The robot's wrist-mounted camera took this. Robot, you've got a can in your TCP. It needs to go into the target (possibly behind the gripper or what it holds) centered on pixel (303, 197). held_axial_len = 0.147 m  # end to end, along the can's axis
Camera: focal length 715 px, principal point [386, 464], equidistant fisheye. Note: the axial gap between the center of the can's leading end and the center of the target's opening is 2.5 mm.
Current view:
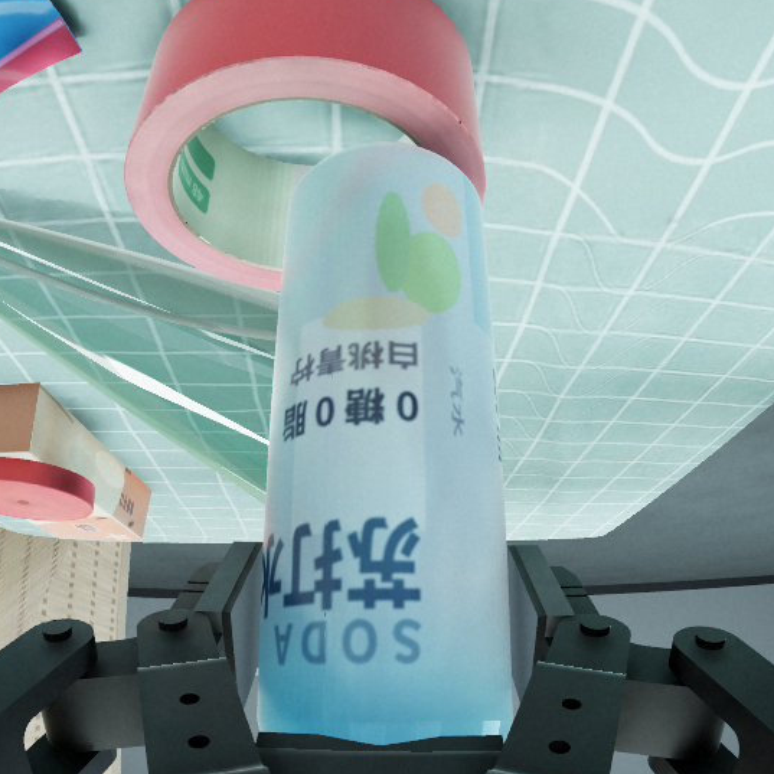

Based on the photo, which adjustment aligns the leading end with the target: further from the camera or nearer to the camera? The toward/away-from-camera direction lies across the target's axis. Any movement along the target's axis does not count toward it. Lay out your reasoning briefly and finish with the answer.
Leading end at [385, 195], target at [303, 197]
Gap along the axis ≈ 2.5 mm
Pushed straight in, it lands at [385, 188]
Its miss has a component of 11.1 px nearer to the camera
Scale that way ≈ 2.32 px/mm
Offset = 11.1 / 2.32 = 4.8 mm
Final answer: further

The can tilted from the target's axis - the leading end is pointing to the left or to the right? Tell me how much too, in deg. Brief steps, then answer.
Leading end at [385, 195]
50 mm back along its center line: [384, 353]
If it were straight, that would be at [386, 355]
The difference has a component of 2.0 px to the left
At about 4.21 px/mm, that's 2.0 / 4.21 = 0.5 mm
Its tail end leans asin(0.5 / 50) = 1° that way, so its leading end points to the right
Final answer: right, 1°

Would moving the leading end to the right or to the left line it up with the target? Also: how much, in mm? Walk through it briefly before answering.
Leading end at [385, 195], target at [303, 197]
Gap along the axis ≈ 2.5 mm
Pushed straight in, it lands at [385, 188]
Its miss has a component of 81.5 px to the right
Scale that way ≈ 3.63 px/mm
Offset = 81.5 / 3.63 = 22.5 mm
Final answer: left, 22.5 mm

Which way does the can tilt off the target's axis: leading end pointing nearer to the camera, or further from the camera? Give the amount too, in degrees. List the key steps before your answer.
Leading end at [385, 195]
50 mm back along its center line: [384, 353]
If it were straight, that would be at [386, 355]
The difference has a component of 2.1 px nearer to the camera
At about 1.99 px/mm, that's 2.1 / 1.99 = 1.1 mm
Its tail end leans asin(1.1 / 50) = 1° that way, so its leading end points further from the camera
Final answer: further, 1°

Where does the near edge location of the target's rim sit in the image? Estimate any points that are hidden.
[299, 100]

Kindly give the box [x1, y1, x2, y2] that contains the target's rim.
[172, 101, 436, 270]

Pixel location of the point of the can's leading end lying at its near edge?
[391, 137]

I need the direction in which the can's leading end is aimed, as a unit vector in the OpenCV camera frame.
[0.00, -0.94, 0.35]

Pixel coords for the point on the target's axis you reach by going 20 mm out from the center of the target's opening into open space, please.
[299, 254]

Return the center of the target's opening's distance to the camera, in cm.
20.4 cm
